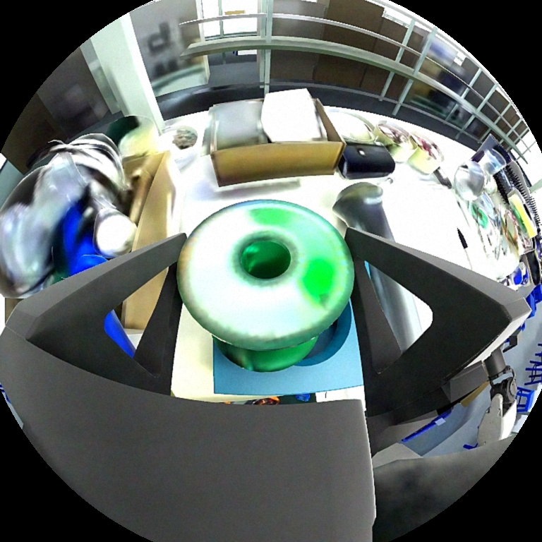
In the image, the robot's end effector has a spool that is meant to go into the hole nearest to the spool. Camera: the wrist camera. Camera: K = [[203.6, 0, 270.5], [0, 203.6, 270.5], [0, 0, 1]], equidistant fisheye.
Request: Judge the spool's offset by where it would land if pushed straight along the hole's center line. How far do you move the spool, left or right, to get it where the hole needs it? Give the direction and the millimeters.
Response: 31.7 mm right

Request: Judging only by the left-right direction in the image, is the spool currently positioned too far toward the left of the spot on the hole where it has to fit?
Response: Yes

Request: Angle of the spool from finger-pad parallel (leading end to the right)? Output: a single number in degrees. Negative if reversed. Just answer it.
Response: -1

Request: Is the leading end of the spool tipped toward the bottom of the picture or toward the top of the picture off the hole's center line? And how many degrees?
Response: 16 degrees down

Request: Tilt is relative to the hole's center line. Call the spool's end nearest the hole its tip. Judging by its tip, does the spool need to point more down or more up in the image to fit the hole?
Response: up

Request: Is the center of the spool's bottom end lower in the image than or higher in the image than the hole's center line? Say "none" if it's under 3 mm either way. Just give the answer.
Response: none
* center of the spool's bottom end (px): [265, 316]
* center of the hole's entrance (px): [305, 316]
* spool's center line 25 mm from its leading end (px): [265, 302]
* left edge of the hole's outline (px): [253, 316]
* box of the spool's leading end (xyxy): [210, 269, 320, 372]
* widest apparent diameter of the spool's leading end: 110 px
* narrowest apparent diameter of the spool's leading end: 102 px
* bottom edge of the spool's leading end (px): [265, 372]
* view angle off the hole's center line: 12 degrees
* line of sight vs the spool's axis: 20 degrees

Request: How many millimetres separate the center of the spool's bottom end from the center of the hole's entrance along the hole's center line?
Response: Can't tell exactly from nearly end-on: roughly 4 to 21 mm. A side view would help.
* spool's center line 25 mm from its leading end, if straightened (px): [265, 313]
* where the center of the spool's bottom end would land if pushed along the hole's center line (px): [264, 317]
